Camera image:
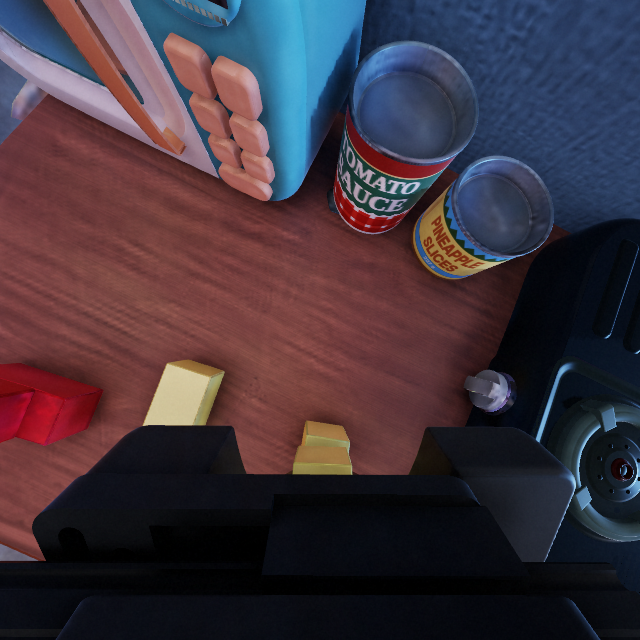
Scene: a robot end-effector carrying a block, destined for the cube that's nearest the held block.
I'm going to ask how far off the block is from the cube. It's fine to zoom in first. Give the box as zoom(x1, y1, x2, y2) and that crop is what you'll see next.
zoom(270, 410, 380, 520)
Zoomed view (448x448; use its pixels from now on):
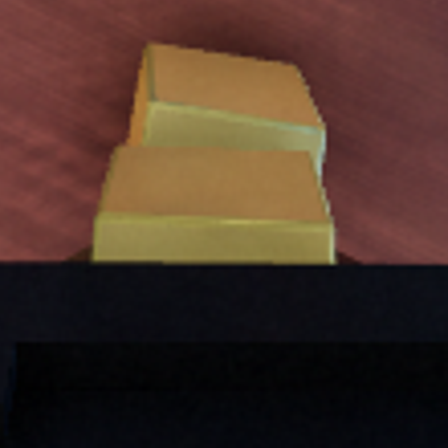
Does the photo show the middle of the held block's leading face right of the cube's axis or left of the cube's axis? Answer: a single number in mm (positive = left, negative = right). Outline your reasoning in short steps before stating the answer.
Leading end at (209, 250), cube at (222, 212)
Gap along the axis ≈ 5.4 mm
Pushed straight on, it lands at (206, 231)
Its miss has a component of 19.1 px left
Scale that way ≈ 6.49 px/mm
Offset = 19.1 / 6.49 = 2.9 mm
Answer: 2.9
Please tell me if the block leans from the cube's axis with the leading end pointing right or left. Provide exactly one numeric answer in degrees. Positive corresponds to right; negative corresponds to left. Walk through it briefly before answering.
Leading end at (209, 250)
10 mm back along its center line: (210, 279)
If it were straight, that would be at (215, 287)
The difference has a component of 3.7 px left
At about 7.21 px/mm, that's 3.7 / 7.21 = 0.5 mm
Its tail end leans asin(0.5 / 10) = 3° that way, so its leading end points right
Answer: 3
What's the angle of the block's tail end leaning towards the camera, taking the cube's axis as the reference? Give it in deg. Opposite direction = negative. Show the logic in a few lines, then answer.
If it were straight, the block would be seen about 27° from end-on
It's seen about 20° from end-on
Its tail end leans 27 - 20 = 7° closer to the camera, so its leading end points farther from the camera
Answer: 7
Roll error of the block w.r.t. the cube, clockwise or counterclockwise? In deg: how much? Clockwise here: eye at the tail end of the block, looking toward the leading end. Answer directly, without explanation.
counterclockwise, 8°
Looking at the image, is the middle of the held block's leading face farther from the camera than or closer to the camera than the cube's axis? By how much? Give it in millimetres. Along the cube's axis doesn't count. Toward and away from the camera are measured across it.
farther, 2.3 mm
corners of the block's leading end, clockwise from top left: (111, 142), (313, 149), (311, 361), (102, 354)
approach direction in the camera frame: [-0.08, 0.08, 0.99]
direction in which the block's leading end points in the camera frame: [0.00, 0.19, 0.98]
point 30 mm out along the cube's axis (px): (245, 329)
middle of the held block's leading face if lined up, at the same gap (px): (226, 229)
